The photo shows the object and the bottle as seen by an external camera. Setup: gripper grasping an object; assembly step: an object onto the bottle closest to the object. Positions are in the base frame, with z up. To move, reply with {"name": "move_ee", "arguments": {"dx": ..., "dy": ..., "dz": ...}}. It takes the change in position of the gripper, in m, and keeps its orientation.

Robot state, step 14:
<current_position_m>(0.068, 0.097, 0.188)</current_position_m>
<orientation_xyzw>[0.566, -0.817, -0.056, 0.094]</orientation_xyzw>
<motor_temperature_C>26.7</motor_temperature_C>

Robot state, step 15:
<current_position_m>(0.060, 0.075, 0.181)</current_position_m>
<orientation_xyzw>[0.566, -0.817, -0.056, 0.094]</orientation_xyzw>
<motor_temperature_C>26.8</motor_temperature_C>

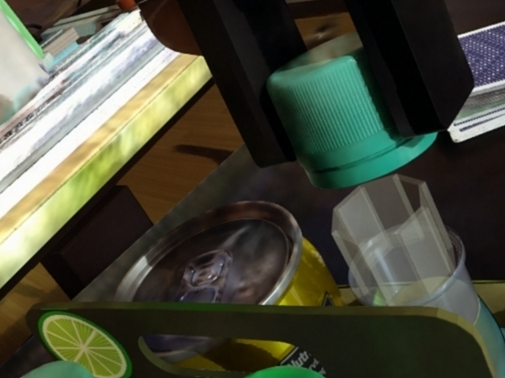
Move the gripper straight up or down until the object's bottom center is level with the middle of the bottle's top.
{"name": "move_ee", "arguments": {"dx": 0.000, "dy": 0.000, "dz": -0.012}}
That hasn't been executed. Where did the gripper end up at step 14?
(0.068, 0.097, 0.188)
